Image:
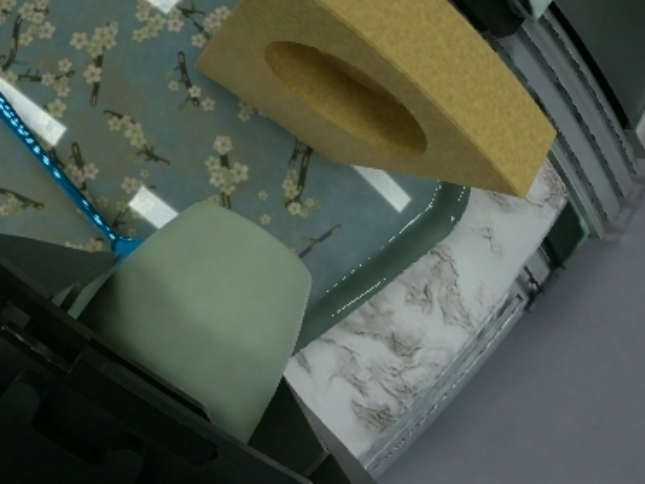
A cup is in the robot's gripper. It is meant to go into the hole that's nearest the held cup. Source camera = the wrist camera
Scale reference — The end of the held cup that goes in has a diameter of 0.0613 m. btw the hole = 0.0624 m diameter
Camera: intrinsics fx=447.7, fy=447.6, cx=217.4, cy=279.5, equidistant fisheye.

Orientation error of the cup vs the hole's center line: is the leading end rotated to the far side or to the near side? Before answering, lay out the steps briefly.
If it were straight, the cup would be seen about 94° from end-on
It's seen about 76° from end-on
Its tail end leans 94 - 76 = 18° to the near side, so its leading end points to the far side
So: far side
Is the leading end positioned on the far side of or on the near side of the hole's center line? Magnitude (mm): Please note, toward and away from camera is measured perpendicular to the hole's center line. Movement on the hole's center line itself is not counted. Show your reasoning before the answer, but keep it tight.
Leading end at [252, 244], hole at [343, 101]
Gap along the axis ≈ 57.5 mm
Pushed straight in, it lands at [340, 108]
Its miss has a component of 8.4 px to the far side
Scale that way ≈ 0.85 px/mm
Offset = 8.4 / 0.85 = 9.9 mm
So: far side, 9.9 mm
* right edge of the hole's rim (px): [420, 154]
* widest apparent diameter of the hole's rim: 191 px
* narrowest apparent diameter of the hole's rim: 59 px
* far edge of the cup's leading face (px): [243, 256]
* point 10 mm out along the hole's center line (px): [328, 125]
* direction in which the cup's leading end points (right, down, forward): [0.55, -0.82, 0.14]
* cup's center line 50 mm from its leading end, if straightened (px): [177, 358]
